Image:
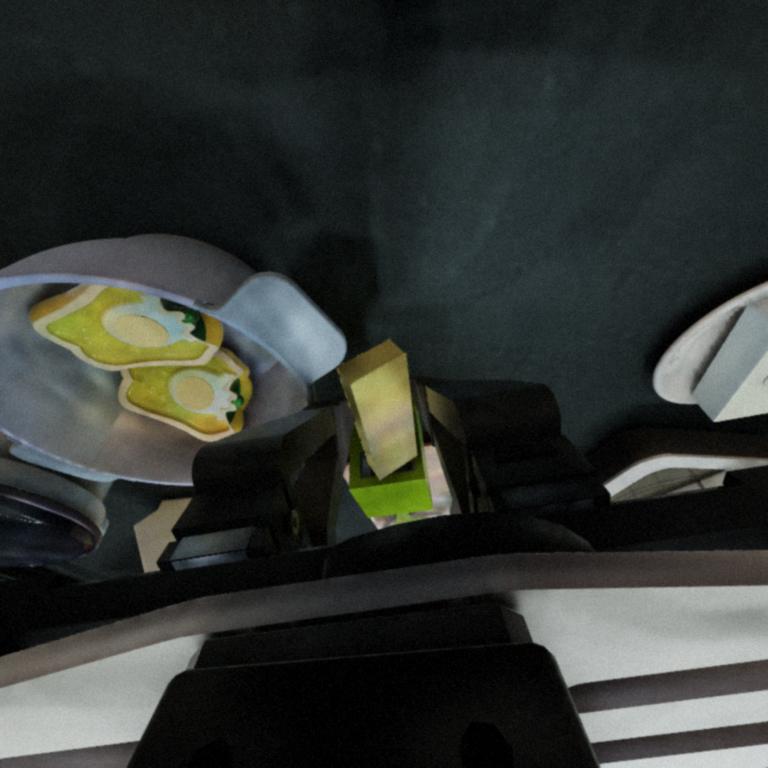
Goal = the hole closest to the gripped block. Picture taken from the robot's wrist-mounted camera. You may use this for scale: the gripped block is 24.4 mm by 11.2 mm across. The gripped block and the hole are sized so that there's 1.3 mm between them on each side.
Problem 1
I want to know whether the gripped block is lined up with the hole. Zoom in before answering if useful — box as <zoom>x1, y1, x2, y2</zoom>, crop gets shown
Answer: <zoom>330, 300, 520, 490</zoom>
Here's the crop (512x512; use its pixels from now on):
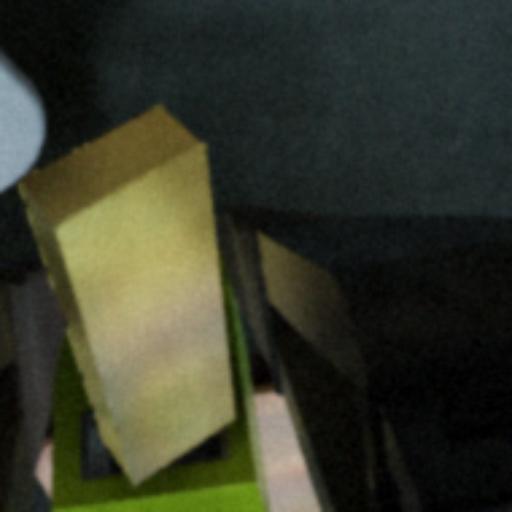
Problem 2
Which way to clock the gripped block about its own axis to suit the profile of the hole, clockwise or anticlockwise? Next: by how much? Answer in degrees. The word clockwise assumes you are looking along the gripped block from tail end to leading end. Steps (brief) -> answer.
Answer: Across its leading end, its midline runs from (119, 467) to (220, 400)
Matched to the hole, that would run from (109, 439) to (231, 426)
So it's rolled about 30° anticlockwise
So: 30° clockwise
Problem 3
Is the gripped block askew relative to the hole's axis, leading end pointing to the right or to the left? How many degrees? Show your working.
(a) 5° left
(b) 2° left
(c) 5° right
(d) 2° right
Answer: Leading end at (170, 433)
50 mm back along its center line: (136, 279)
If it were straight, that would be at (113, 287)
The difference has a component of 25.2 px to the right
At about 6.28 px/mm, that's 25.2 / 6.28 = 4.0 mm
Its tail end leans asin(4.0 / 50) = 5° that way, so its leading end points to the left
So: a
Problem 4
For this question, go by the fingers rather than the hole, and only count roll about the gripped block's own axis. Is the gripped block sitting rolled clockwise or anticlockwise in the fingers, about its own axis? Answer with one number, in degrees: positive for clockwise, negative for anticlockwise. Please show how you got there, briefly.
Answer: Across its leading end, its midline runs from (119, 467) to (220, 400)
Square in the fingers, that would run from (110, 442) to (231, 424)
So it's rolled about 28° anticlockwise
So: -28
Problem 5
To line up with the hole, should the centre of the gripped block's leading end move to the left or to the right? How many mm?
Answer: 3.4 mm left
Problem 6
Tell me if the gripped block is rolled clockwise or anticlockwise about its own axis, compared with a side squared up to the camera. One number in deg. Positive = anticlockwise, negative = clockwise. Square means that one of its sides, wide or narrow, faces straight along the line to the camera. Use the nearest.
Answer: +23
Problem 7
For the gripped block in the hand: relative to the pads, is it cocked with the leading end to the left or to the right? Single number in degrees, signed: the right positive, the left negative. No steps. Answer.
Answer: -1
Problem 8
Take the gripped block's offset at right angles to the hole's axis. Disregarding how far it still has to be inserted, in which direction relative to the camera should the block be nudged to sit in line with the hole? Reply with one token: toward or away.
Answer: away
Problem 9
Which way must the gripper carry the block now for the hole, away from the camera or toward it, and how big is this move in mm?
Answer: Away from the camera, 3.0 mm.
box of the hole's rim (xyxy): [88, 395, 222, 476]
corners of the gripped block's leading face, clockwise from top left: (104, 446), (204, 381), (236, 420), (134, 488)
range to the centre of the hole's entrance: 19.5 cm
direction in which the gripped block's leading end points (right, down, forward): [0.13, 0.66, 0.74]
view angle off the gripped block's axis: 29°
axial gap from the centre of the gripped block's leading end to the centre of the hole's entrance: 3.4 mm
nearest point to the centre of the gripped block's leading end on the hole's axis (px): (149, 427)
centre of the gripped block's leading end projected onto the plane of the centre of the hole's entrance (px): (173, 441)
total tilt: 5°
